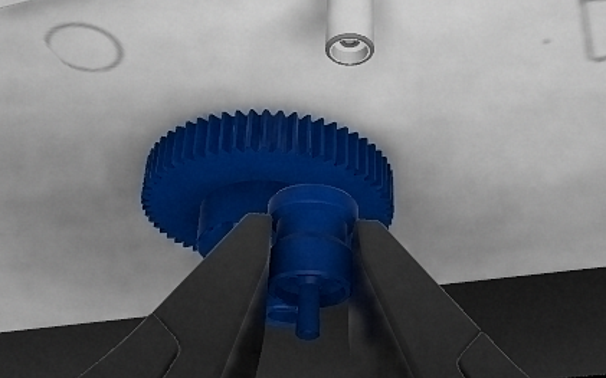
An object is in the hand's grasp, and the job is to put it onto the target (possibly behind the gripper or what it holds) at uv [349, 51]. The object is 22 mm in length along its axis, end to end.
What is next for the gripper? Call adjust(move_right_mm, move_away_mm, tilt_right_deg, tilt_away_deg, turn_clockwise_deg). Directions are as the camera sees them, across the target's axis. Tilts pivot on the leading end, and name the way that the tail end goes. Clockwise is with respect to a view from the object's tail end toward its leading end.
adjust(5.5, -6.5, 0, 1, 0)

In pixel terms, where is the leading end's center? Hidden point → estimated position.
(313, 205)

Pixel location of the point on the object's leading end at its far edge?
(313, 226)

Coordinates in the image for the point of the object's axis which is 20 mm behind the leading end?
(308, 321)

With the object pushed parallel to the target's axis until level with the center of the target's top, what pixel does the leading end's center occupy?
(317, 74)

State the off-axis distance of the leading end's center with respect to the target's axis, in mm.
8.5 mm
